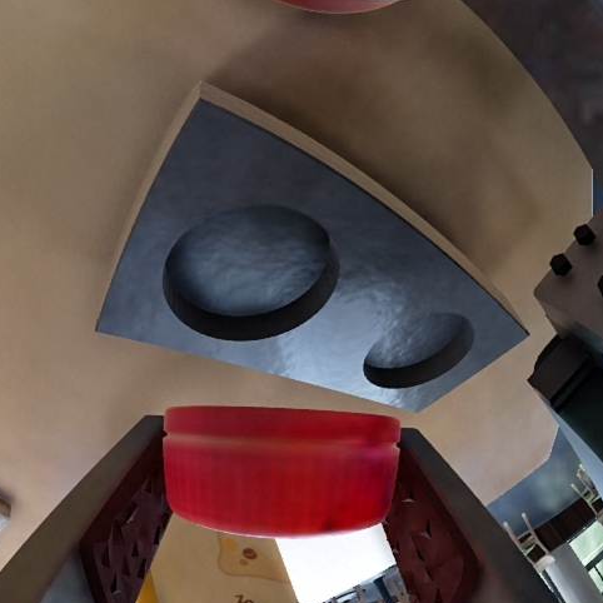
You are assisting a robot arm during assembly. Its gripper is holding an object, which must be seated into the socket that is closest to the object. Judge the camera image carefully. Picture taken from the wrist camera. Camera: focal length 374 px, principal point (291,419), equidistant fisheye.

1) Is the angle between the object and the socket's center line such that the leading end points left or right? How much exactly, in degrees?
14° right
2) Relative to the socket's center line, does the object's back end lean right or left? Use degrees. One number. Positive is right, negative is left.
-14
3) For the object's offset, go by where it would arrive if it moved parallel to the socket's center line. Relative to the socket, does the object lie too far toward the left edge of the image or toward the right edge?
It lies too far toward the right edge.
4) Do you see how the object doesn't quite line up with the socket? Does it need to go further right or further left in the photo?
It needs to go further left.
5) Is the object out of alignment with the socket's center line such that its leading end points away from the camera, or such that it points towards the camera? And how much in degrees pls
26° towards
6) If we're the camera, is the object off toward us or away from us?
toward us
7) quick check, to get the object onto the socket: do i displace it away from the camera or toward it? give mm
away from the camera, 2.1 mm
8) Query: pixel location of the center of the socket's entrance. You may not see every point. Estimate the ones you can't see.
(252,282)
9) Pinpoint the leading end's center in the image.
(282,414)
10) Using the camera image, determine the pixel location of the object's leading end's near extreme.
(262,406)
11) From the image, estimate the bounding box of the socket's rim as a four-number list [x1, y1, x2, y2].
[162, 204, 339, 341]
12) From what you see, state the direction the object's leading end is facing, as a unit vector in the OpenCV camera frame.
[0.05, -1.00, 0.03]
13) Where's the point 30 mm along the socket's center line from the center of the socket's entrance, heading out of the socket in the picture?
(271,381)
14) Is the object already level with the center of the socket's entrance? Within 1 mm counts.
No
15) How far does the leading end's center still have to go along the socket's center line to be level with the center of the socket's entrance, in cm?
3.89 cm
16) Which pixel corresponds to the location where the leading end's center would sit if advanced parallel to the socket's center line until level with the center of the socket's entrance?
(254,275)
